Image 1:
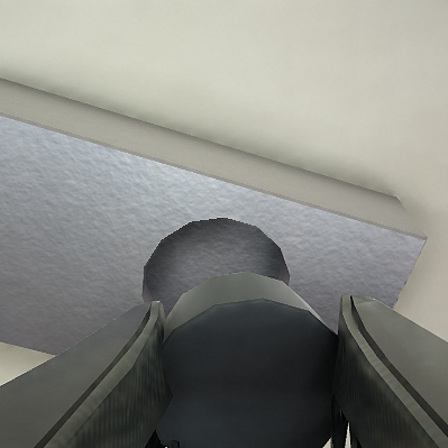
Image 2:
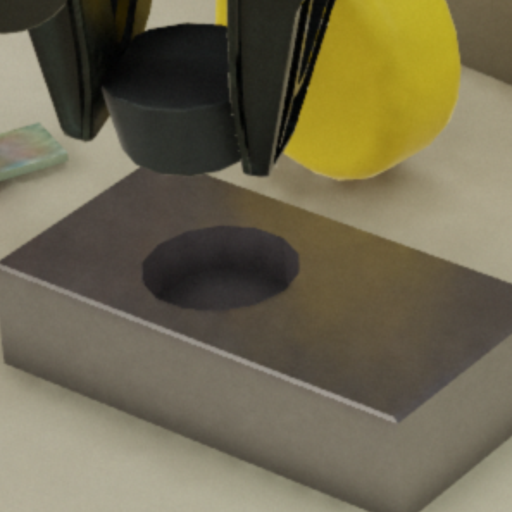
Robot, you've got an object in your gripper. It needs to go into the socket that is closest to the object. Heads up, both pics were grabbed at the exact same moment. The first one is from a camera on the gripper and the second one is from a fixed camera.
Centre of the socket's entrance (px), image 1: [215, 285]
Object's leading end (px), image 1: [237, 337]
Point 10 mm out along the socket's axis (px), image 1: [222, 320]
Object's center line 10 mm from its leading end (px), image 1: [247, 384]
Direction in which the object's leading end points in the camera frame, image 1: [-0.04, -0.38, 0.92]
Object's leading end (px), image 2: [191, 143]
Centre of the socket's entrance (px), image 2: [220, 267]
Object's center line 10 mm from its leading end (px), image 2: [185, 77]
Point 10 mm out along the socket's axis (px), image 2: [215, 204]
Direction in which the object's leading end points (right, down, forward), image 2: [0.06, 0.82, 0.57]
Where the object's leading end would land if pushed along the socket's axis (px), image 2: [203, 284]
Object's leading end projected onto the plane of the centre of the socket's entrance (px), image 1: [220, 257]
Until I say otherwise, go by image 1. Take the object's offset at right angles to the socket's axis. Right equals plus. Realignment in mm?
-1.5 mm
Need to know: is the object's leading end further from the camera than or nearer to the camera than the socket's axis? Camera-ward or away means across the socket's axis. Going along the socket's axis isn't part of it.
Nearer
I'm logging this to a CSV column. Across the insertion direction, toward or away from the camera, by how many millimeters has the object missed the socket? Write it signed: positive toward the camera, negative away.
4.5
